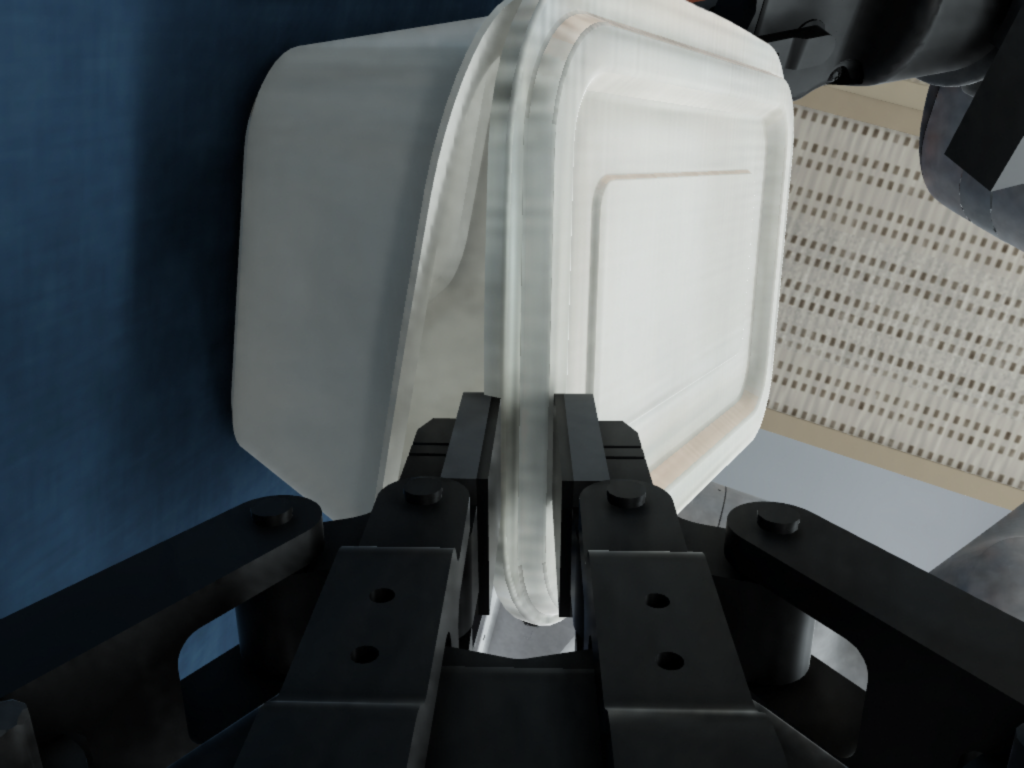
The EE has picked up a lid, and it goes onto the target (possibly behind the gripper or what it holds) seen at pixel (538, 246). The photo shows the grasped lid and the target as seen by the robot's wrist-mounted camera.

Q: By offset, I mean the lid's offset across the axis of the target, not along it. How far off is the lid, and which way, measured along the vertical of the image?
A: 1.2 mm toward the top
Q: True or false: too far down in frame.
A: False
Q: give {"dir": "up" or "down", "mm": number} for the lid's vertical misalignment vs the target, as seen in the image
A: {"dir": "up", "mm": 1.2}
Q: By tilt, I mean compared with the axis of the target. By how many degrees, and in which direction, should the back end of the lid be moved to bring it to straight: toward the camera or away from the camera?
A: 17°, away from the camera
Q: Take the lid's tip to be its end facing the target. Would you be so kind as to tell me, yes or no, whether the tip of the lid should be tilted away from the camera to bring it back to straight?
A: No
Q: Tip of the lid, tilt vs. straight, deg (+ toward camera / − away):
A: -17°
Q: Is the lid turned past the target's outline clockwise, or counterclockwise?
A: clockwise
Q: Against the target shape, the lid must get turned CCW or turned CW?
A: CCW
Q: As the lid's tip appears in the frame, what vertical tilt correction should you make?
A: Tip tilted up
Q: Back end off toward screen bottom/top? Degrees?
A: Toward screen top, 11°
